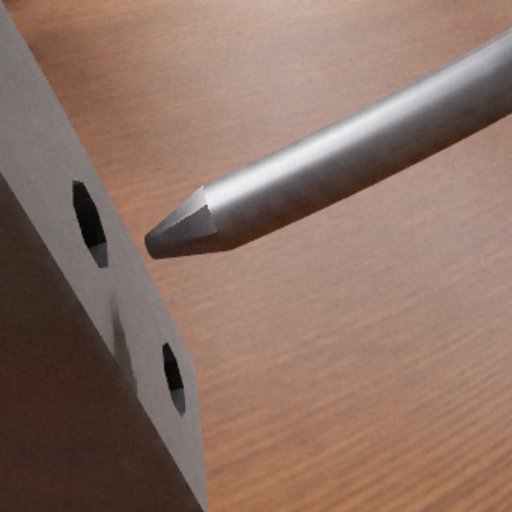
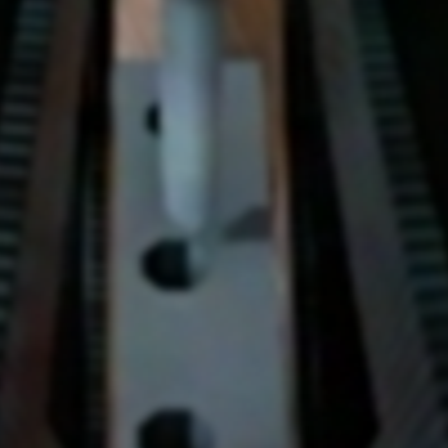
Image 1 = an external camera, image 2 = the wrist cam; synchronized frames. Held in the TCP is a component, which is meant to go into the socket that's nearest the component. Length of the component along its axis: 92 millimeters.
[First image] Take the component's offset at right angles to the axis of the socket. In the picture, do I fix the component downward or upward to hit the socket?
Fix it upward in the picture.
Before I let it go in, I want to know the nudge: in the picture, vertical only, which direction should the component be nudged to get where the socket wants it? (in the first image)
Up
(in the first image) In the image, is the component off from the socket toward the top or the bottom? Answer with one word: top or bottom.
bottom
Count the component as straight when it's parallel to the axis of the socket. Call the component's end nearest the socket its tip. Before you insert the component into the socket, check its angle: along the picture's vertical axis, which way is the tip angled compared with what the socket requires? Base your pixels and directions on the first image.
Down
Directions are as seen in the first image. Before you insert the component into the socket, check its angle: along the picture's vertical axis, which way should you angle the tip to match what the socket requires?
Up
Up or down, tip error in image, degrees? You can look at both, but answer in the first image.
Down 4°
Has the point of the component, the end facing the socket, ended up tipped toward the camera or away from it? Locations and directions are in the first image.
Away from it
